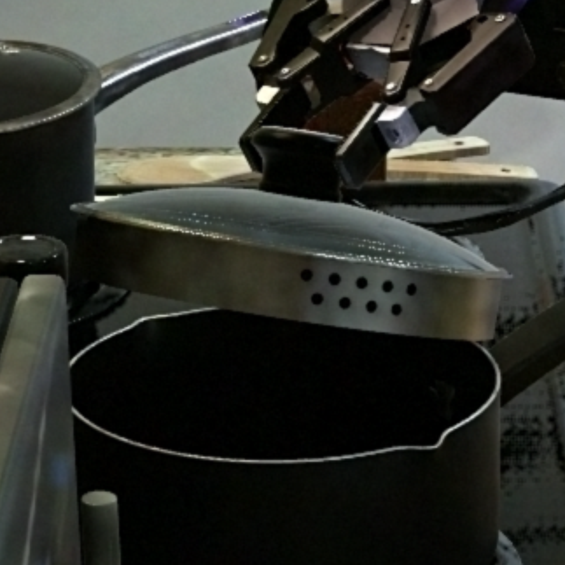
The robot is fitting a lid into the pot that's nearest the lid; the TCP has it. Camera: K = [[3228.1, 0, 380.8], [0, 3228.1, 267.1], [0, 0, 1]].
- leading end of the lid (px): (282, 304)
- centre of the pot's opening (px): (281, 378)
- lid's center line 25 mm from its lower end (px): (290, 251)
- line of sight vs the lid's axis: 87 degrees
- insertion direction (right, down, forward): [0.00, 0.94, 0.33]
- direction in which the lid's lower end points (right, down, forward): [-0.16, 0.99, 0.04]
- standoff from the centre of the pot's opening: 0.0365 m
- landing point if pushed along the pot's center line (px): (283, 378)
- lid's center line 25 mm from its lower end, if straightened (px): (281, 253)
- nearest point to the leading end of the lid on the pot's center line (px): (280, 304)
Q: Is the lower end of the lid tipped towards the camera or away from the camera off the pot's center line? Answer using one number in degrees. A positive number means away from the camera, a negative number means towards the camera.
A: -17
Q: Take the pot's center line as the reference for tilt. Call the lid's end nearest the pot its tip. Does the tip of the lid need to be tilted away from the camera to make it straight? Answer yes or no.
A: yes
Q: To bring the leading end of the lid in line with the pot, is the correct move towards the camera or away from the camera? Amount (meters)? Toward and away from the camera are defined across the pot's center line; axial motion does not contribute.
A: Hard to tell from this view: somewhere between 0.0070 m towards and 0.0030 m away. I'd look again from closer, or from another side.
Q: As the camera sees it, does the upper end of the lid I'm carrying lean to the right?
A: Yes
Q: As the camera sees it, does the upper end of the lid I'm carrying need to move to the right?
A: No
